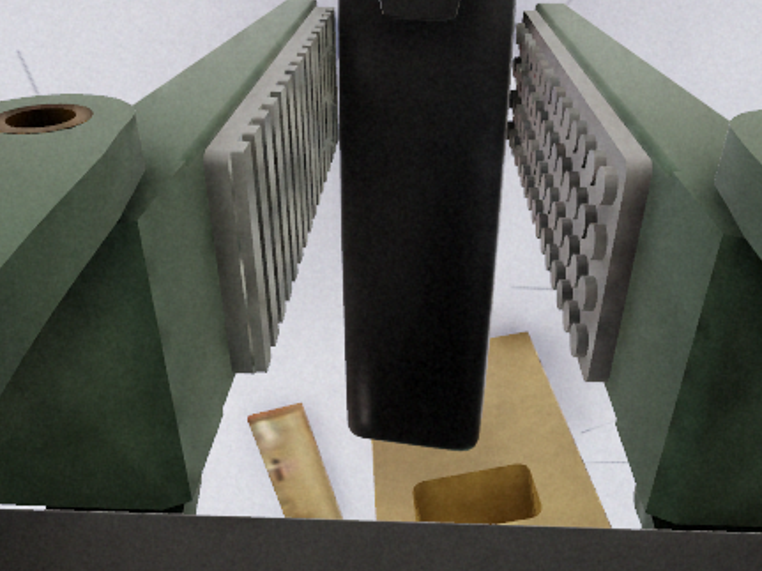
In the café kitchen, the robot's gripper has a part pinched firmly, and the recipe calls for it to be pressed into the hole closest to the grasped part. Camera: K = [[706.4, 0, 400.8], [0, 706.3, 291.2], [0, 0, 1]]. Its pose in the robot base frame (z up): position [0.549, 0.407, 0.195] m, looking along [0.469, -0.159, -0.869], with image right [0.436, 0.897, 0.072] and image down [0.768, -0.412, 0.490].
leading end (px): [416, 421]
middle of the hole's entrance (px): [475, 498]
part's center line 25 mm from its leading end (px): [418, 330]
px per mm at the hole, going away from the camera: 3.2
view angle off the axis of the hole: 43.3 deg
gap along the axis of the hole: 25.4 mm
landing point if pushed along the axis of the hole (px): [433, 501]
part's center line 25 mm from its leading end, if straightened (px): [396, 330]

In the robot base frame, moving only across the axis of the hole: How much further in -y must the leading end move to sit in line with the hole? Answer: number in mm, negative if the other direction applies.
-9.6

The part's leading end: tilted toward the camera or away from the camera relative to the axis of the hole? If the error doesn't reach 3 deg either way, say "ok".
ok

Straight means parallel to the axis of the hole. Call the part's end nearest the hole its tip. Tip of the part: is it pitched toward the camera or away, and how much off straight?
Away, 2.2°

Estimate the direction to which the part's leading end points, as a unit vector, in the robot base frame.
[0.89, -0.45, -0.04]

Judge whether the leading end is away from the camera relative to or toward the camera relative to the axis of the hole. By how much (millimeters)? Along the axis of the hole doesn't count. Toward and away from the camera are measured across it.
away, 1.6 mm

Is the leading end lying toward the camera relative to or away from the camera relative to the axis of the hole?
away

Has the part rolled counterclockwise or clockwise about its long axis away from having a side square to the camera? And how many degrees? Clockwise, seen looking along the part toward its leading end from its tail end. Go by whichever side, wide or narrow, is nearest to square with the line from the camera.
clockwise, 8.1 deg

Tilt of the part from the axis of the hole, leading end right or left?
left

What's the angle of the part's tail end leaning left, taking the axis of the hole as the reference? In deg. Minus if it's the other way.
-10.6

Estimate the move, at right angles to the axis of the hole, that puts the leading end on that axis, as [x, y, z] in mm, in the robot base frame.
[2.7, 9.6, 1.5]

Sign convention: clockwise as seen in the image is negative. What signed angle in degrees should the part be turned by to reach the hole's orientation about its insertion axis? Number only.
14.8

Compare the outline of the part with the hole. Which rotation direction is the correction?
Counterclockwise

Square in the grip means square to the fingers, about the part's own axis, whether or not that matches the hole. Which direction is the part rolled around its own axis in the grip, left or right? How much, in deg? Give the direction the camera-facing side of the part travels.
left, 8.7 deg
